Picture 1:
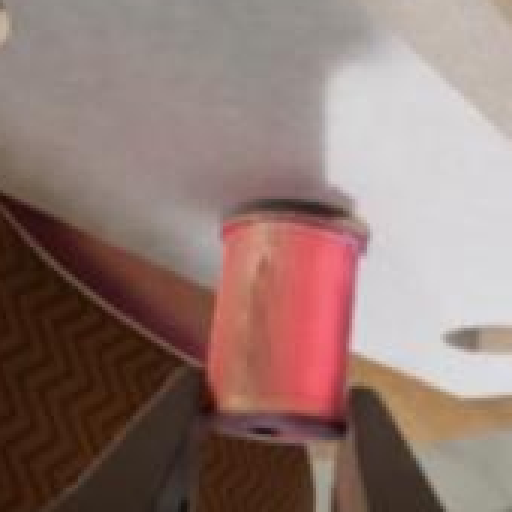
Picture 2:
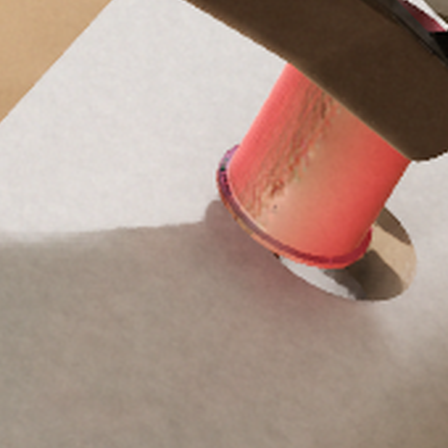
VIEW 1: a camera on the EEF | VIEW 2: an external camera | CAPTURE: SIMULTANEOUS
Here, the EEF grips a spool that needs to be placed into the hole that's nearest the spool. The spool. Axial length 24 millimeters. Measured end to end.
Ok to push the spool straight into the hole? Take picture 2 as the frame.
No. Shift the spool 5 mm right and 6 mm farther from the camera. Then slide it straight in.
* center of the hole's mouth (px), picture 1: (295, 228)
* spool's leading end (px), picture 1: (294, 236)
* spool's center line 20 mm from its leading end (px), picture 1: (274, 398)
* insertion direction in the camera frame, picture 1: [0.11, -0.89, 0.43]
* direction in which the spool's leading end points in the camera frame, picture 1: [0.12, -0.90, 0.42]
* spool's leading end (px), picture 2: (292, 209)
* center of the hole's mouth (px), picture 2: (334, 232)
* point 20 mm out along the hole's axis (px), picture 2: (414, 94)
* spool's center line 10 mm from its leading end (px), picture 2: (332, 140)
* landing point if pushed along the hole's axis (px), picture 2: (277, 235)
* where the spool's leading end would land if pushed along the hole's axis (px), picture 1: (297, 206)
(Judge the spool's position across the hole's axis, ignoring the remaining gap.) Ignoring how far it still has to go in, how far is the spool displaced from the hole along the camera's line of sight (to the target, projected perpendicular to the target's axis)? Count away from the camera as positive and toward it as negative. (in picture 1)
-8 mm
